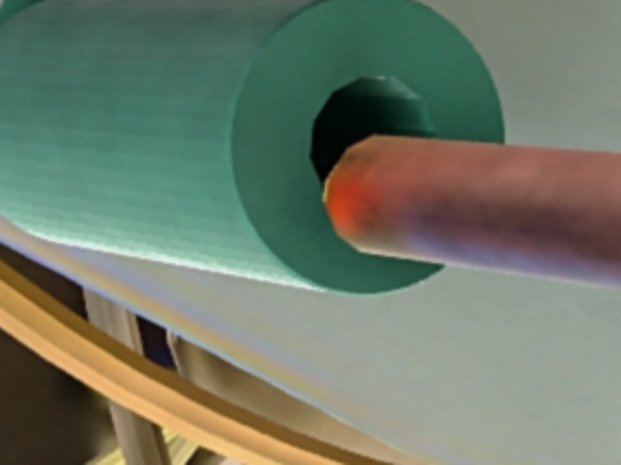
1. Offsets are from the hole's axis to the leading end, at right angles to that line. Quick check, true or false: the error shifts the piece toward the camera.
True
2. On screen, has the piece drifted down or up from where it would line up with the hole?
Down
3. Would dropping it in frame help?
No
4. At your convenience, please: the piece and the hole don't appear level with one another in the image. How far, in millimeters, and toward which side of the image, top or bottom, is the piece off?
Toward the bottom, 3.6 mm
